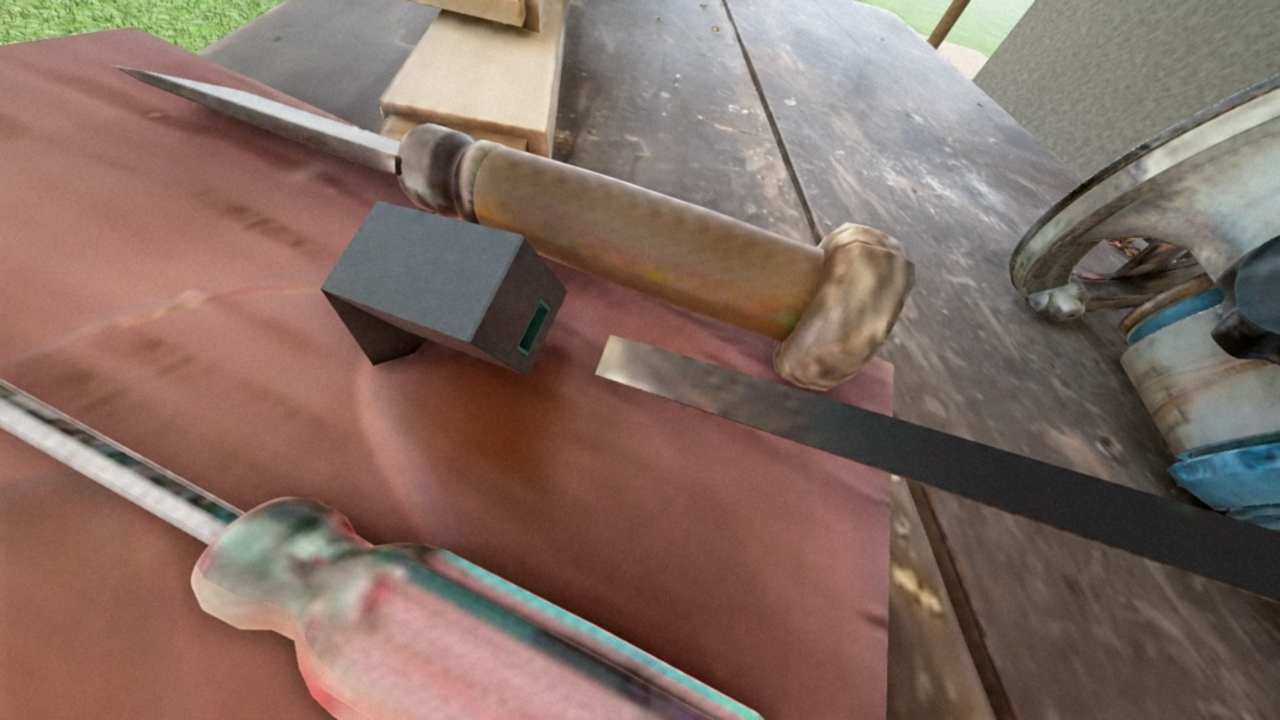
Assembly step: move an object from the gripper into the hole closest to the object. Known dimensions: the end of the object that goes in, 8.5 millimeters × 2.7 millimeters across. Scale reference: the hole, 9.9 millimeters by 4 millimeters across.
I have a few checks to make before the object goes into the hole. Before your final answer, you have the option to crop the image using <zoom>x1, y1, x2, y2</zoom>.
<zoom>450, 180, 760, 490</zoom>
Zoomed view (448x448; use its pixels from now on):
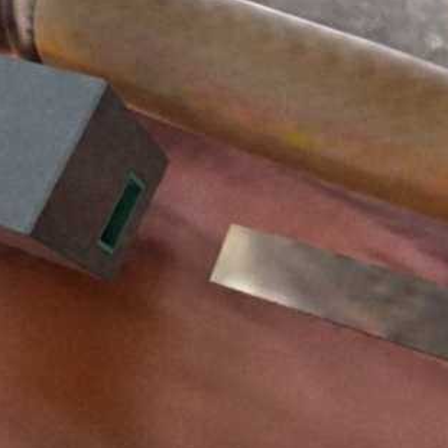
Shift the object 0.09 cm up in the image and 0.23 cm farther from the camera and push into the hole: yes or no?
No. That move goes the wrong way. Turn the object 4° clockwise, as seen from its back end. Shift the object 0.09 cm up in the image and 0.23 cm closer to the camera. Then slide it straight in.
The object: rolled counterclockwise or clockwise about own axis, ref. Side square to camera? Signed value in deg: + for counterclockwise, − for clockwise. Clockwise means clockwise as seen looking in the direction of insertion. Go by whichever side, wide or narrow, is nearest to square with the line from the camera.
-8
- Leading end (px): [221, 252]
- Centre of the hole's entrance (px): [121, 213]
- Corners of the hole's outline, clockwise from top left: [130, 176], [142, 189], [113, 249], [99, 239]
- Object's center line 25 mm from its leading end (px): [397, 308]
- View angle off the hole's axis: 56°
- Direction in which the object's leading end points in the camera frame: [-0.92, -0.29, 0.28]
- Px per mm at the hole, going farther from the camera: 4.0
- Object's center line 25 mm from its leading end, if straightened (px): [396, 309]
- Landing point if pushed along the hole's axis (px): [128, 221]
